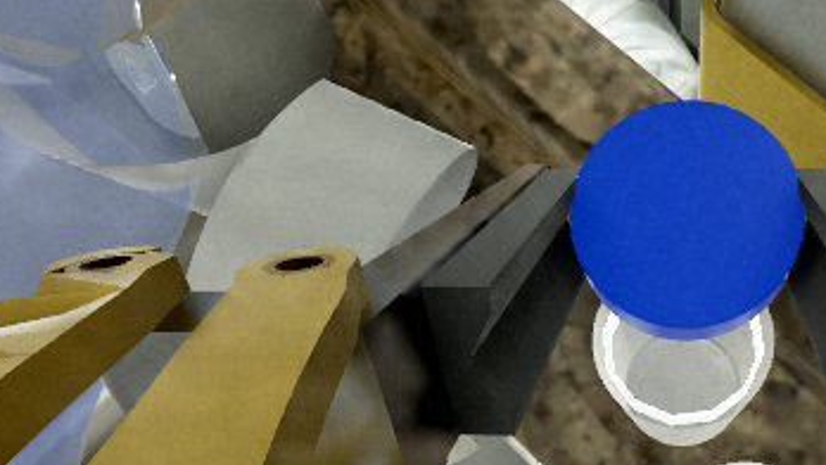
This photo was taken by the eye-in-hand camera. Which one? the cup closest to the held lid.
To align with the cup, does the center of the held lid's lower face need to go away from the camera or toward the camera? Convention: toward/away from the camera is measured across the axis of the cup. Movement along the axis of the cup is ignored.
Toward
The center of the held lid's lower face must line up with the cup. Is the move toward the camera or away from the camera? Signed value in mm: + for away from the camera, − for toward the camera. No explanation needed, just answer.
-16.2
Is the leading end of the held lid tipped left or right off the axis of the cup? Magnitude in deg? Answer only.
1° right
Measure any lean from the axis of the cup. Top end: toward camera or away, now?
toward
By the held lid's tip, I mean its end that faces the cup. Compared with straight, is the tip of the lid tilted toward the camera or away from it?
The tip is tilted 5° away from the camera.
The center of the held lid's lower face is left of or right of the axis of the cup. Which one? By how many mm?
0.3 mm right
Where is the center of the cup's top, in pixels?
[683, 341]
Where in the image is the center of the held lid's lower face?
[686, 233]
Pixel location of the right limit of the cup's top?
[764, 342]
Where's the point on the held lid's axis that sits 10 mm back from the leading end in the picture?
[686, 211]
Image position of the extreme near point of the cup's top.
[681, 421]
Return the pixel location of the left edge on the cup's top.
[601, 339]
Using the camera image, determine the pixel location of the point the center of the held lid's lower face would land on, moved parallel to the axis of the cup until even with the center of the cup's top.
[685, 277]
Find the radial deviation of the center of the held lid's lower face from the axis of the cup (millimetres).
16.2
